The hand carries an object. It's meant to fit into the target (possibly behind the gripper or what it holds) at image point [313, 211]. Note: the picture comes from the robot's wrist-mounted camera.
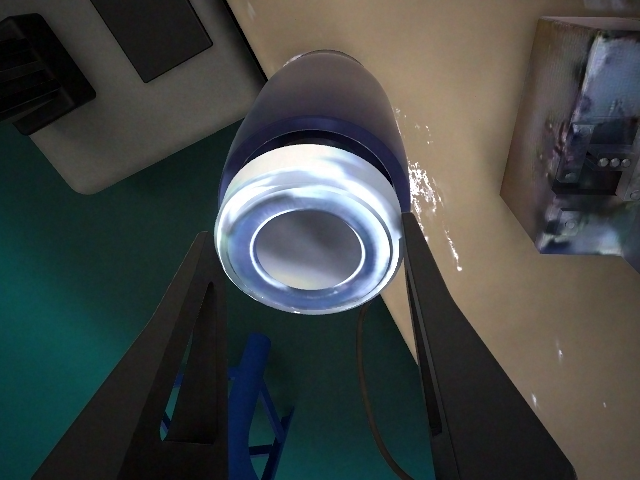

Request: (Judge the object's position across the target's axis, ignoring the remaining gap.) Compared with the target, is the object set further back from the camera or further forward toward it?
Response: Further forward
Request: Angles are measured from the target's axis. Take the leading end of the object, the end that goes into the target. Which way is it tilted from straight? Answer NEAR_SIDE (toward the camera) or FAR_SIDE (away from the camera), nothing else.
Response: NEAR_SIDE
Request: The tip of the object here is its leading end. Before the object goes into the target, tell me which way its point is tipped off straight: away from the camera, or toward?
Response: Toward
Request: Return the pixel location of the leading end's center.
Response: (311, 224)
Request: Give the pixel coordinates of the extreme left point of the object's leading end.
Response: (222, 215)
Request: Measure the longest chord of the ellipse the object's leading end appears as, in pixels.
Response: 180 px
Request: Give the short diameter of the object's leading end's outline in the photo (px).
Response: 142 px
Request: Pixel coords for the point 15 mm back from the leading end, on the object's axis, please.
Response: (308, 254)
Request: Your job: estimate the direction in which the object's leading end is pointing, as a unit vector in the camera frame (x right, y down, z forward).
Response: [0.04, -0.64, 0.77]
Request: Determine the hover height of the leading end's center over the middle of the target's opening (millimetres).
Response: 17.7 mm
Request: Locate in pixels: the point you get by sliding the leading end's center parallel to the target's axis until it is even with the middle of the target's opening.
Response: (313, 202)
